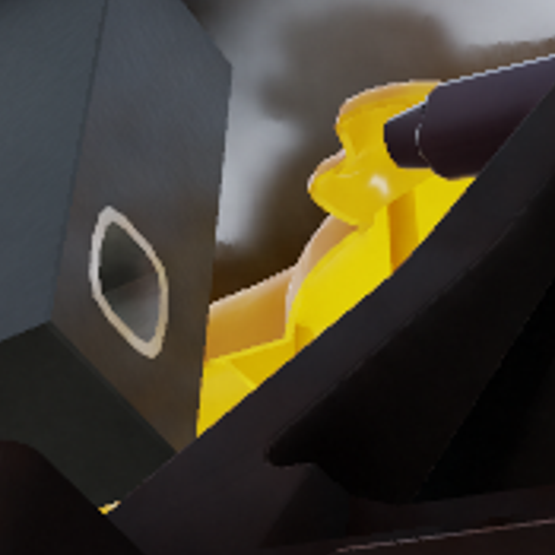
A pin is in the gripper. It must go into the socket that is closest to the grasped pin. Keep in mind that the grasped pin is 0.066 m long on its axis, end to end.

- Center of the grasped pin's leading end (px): (397, 144)
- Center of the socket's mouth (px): (130, 281)
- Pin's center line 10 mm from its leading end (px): (483, 123)
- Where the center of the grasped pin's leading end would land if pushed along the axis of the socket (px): (107, 266)
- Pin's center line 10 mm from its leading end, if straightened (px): (484, 107)
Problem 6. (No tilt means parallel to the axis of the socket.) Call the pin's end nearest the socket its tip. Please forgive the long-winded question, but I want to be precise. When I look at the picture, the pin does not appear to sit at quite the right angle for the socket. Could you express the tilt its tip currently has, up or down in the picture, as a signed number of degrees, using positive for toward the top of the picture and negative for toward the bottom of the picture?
+8.3°
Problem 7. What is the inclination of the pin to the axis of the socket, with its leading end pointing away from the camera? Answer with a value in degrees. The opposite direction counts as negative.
11.0
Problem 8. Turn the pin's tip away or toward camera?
toward
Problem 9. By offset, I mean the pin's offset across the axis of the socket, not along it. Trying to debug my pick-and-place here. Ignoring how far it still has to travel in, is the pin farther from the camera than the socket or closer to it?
Closer
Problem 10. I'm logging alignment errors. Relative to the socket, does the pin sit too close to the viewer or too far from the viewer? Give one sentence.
It sits too close to the viewer.
